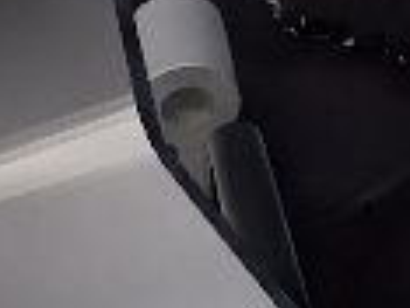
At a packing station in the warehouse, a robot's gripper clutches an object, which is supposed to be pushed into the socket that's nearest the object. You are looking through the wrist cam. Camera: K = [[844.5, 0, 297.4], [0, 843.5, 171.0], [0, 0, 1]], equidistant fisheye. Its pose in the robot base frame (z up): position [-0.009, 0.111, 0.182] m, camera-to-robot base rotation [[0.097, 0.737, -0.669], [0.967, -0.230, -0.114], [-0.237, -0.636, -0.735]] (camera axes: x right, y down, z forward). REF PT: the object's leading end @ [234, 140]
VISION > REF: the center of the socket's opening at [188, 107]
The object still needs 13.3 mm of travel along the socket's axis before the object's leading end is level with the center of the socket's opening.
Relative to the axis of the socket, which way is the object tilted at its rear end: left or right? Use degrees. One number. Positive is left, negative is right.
-1
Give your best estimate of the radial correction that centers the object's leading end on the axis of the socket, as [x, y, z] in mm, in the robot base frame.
[1.0, -8.8, 2.5]
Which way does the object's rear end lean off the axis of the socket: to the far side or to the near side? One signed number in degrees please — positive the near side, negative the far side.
+1
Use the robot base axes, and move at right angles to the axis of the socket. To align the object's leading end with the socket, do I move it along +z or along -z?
+z
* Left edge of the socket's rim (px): [161, 112]
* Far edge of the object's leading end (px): [237, 159]
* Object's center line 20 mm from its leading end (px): [250, 204]
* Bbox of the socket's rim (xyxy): [160, 86, 215, 127]
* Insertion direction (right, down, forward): [-0.20, -0.71, 0.68]
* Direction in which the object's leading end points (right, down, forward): [-0.22, -0.70, 0.68]
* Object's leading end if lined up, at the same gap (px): [194, 145]
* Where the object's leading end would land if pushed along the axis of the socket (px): [226, 103]
